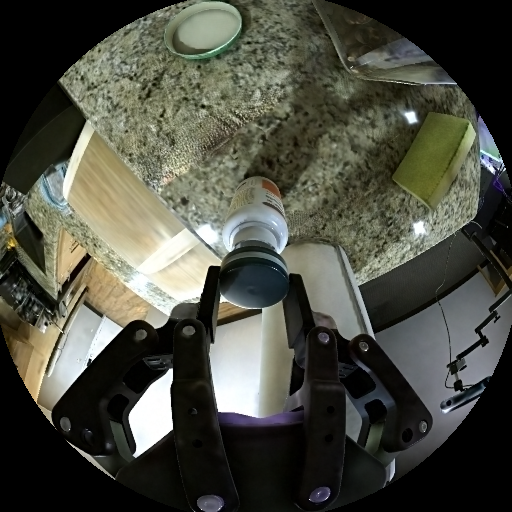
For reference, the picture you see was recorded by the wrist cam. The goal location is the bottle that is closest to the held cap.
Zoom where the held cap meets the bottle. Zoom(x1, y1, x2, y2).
zoom(190, 210, 300, 320)
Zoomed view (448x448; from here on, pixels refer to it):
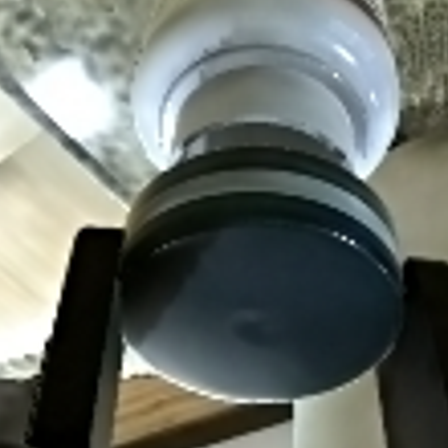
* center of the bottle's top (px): x=259, y=195
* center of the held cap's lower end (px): x=259, y=254
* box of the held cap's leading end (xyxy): [123, 143, 396, 339]
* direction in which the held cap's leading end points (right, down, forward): [0.03, -0.65, 0.76]
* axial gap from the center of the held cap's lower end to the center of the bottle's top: 14.6 mm
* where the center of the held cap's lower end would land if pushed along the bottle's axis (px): x=263, y=188
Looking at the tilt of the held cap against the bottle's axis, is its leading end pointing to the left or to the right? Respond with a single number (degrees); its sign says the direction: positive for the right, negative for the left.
0
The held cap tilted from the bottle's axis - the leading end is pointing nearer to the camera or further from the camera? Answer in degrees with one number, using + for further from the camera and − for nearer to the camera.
+1
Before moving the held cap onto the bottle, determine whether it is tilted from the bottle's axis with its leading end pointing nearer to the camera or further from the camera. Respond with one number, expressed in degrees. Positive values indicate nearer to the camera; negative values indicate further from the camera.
-1
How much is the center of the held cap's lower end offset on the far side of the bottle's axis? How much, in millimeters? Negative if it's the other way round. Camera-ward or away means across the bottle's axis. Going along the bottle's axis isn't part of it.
-1.6
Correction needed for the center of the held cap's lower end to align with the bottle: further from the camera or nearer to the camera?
further
